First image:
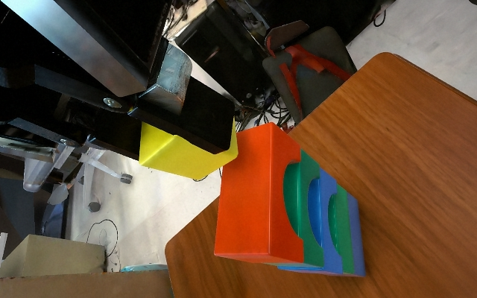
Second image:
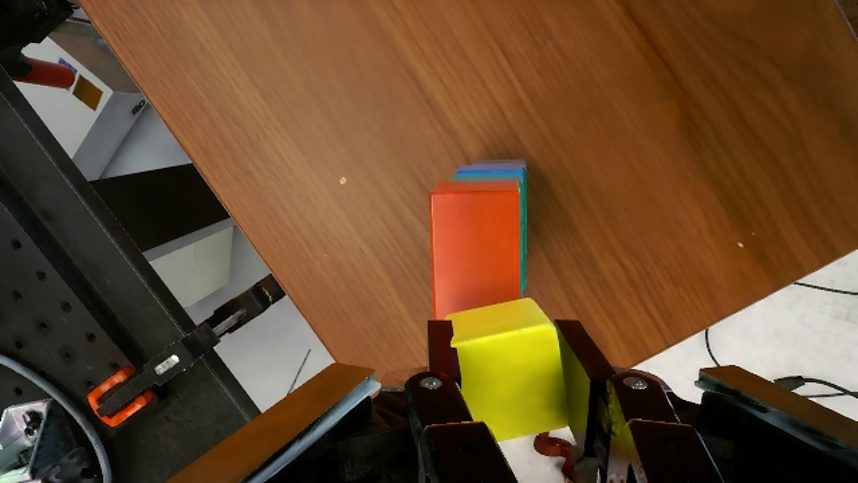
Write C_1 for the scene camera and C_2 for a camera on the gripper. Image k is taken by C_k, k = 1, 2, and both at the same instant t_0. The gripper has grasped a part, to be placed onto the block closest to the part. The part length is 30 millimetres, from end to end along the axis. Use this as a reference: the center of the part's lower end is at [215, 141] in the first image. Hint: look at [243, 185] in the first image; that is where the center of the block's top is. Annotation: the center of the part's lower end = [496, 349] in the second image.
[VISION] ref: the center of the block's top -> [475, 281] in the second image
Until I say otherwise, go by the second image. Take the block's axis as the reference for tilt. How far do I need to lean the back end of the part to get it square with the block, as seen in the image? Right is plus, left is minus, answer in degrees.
-9°
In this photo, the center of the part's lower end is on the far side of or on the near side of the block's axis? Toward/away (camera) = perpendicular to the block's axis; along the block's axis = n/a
Far side
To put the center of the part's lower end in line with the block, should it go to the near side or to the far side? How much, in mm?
Near side, 17 mm
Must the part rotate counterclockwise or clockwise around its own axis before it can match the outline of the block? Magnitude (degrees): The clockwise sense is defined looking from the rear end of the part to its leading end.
Clockwise, 9 deg
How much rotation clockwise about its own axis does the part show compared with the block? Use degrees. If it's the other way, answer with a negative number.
-9
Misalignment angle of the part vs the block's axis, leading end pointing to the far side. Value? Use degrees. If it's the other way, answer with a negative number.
6
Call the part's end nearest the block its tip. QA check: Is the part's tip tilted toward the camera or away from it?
The tip is tilted 6° away from the camera.
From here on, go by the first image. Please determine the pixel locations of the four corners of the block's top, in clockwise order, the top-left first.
[224, 135], [272, 120], [270, 255], [212, 256]
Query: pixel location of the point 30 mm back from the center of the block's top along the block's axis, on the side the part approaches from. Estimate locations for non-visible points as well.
[197, 162]
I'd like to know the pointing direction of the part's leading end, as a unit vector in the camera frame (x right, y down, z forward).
[0.73, 0.27, 0.63]
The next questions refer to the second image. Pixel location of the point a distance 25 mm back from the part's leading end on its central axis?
[509, 379]
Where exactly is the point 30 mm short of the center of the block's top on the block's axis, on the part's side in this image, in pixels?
[469, 312]
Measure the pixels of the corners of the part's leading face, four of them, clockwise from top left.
[442, 313], [533, 295], [548, 384], [459, 401]
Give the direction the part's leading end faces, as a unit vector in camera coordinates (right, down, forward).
[-0.02, -0.14, 0.99]
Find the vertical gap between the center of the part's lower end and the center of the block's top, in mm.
14 mm
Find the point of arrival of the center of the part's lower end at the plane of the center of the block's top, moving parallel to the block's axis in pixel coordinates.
[496, 332]
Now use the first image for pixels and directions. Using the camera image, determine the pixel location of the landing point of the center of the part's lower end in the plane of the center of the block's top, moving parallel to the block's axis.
[234, 153]
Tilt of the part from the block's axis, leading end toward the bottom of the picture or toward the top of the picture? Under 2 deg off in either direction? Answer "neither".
Up
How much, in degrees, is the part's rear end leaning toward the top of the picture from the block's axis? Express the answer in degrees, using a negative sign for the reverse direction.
-9
